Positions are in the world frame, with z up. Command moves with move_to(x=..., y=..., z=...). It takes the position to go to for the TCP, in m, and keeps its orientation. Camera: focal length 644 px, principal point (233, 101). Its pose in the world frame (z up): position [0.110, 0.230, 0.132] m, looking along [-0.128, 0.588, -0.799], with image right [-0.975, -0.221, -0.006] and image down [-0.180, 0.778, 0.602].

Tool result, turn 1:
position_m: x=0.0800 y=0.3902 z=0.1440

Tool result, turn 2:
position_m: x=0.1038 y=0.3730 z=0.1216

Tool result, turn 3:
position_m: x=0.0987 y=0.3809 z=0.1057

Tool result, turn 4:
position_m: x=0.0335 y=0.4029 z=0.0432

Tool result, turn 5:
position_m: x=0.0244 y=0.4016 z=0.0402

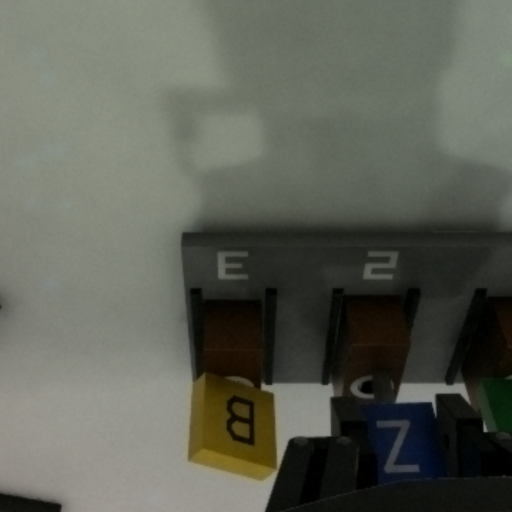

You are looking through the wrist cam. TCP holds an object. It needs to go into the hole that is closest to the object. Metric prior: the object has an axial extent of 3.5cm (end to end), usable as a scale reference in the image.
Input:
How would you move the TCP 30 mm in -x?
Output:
move_to(x=-0.0056, y=0.4016, z=0.0402)
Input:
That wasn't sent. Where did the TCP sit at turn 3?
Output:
x=0.0987 y=0.3809 z=0.1057
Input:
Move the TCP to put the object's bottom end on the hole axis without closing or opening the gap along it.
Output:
move_to(x=0.0232, y=0.4112, z=0.0402)
